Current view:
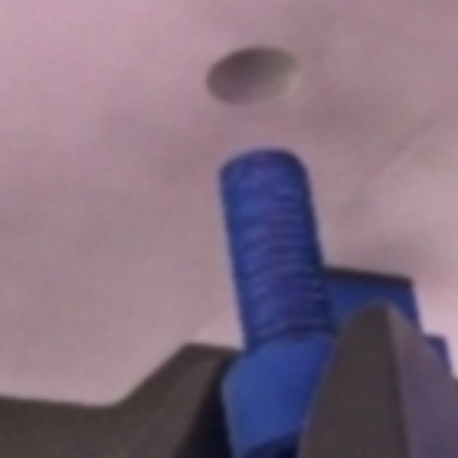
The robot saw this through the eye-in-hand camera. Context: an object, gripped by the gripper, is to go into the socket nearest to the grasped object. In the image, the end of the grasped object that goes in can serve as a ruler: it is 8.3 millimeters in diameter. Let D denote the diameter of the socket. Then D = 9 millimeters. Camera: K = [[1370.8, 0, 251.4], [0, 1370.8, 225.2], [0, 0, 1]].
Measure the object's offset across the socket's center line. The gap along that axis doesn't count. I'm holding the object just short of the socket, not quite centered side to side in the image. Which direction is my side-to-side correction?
Rightward.
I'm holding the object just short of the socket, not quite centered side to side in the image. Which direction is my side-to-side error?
Leftward.
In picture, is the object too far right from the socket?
No
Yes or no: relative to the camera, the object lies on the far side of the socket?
Yes
